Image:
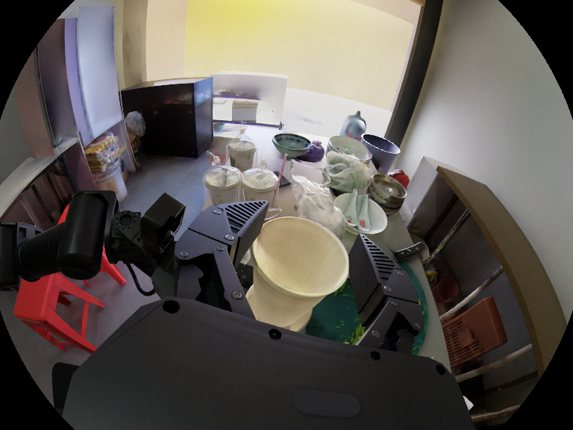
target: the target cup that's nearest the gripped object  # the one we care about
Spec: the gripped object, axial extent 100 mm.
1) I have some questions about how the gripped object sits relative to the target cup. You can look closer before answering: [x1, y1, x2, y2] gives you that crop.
[190, 220, 370, 400]
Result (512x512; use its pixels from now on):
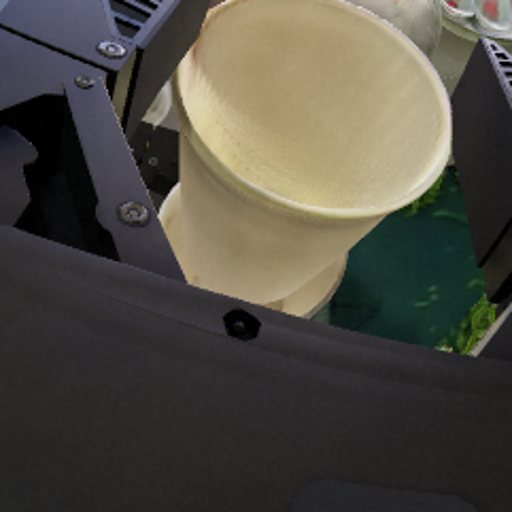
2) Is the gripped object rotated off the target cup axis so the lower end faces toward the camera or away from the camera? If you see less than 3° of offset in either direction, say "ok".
Toward
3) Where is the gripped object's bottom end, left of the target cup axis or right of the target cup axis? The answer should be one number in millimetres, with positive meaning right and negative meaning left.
-0.3
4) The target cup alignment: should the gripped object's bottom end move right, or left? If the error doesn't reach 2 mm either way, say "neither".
neither
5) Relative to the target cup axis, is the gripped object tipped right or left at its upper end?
Right
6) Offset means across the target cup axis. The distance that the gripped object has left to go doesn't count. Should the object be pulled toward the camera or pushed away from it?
pushed
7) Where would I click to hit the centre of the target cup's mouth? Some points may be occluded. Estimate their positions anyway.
x=252, y=238
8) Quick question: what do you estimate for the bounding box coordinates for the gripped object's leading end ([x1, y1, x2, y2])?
[184, 188, 313, 304]
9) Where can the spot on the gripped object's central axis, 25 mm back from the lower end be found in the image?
x=262, y=215
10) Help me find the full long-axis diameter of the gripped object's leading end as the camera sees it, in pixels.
131 px
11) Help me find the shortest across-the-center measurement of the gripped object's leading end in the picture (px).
113 px
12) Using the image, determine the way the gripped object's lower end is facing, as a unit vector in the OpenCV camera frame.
[-0.22, 0.76, 0.62]
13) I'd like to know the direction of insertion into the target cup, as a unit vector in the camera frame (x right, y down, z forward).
[-0.13, 0.72, 0.68]
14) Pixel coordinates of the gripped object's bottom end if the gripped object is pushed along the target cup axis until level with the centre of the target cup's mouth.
x=248, y=247
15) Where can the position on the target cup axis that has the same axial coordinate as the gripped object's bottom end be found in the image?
x=253, y=235
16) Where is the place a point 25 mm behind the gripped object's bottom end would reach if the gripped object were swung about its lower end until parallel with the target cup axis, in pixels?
x=256, y=219
